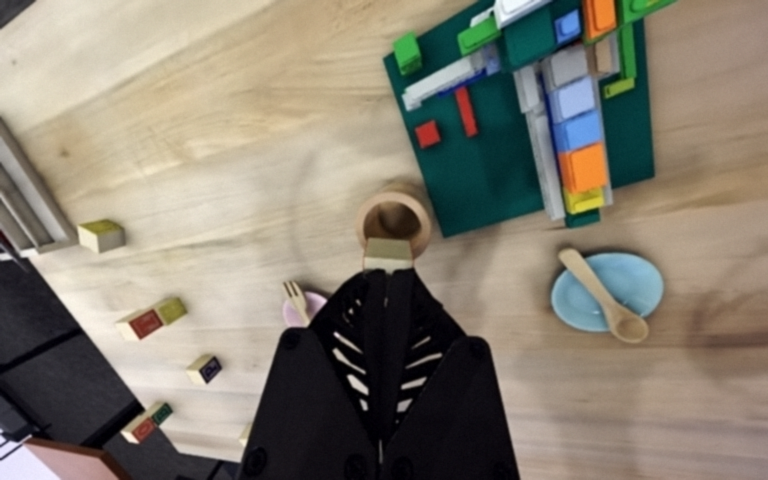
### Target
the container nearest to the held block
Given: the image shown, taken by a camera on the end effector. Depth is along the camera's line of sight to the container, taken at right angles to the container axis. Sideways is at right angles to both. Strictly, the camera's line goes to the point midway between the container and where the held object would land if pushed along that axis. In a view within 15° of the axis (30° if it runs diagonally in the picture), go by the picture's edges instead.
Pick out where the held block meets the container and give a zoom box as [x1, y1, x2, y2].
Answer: [310, 150, 460, 300]
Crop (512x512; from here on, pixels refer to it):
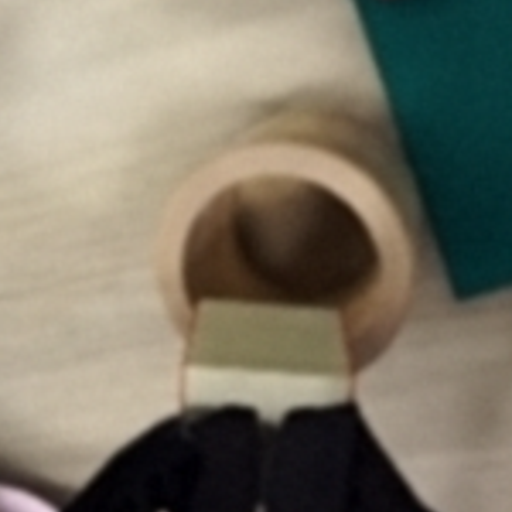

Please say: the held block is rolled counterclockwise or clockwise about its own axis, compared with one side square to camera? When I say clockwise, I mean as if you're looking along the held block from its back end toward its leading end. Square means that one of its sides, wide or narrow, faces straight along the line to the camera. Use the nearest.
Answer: Clockwise

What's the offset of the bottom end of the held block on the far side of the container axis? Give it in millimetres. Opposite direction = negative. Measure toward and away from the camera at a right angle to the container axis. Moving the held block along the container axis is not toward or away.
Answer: 14.9

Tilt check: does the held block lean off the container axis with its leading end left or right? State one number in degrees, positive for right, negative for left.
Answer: -11.2

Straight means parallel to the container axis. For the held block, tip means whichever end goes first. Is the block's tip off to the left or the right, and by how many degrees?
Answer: The left, 11.2°

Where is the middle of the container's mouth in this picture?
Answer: (278, 275)

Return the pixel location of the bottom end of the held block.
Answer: (264, 365)

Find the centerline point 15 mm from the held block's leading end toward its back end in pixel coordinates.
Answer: (263, 402)

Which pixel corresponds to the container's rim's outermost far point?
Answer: (237, 355)

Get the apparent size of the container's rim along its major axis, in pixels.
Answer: 203

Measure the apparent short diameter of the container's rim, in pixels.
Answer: 188

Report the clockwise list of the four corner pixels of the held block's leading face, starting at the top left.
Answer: (196, 297), (343, 309), (327, 428), (191, 417)

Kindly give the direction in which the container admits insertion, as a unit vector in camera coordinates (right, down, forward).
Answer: [0.21, -0.35, 0.91]

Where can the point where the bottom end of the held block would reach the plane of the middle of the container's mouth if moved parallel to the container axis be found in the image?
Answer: (275, 342)
